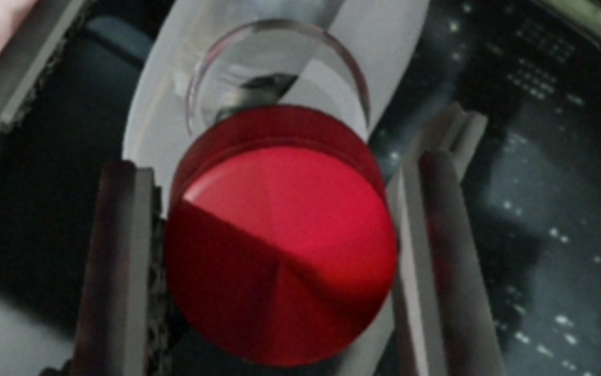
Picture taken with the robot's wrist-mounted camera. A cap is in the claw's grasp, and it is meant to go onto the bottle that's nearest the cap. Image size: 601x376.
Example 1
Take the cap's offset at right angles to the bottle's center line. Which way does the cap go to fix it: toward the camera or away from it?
Toward the camera, 8.3 mm.
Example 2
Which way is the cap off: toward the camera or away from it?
Away from the camera, 8.3 mm.
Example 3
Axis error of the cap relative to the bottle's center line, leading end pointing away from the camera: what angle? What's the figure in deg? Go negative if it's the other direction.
-3.0
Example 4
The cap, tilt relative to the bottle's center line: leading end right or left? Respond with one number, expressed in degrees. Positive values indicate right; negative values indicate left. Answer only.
-0.2
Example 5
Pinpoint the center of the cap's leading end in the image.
[279, 209]
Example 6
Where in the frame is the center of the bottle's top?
[279, 138]
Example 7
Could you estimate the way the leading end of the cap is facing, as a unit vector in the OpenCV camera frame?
[-0.02, -0.30, 0.95]
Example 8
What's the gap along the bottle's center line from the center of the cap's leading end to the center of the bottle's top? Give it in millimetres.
Can't tell exactly when looking along the axis: probably 0 to 11 mm. A side view would help.
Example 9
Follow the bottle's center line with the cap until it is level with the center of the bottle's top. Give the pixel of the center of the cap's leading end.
[278, 195]
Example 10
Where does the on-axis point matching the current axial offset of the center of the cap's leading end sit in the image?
[279, 151]
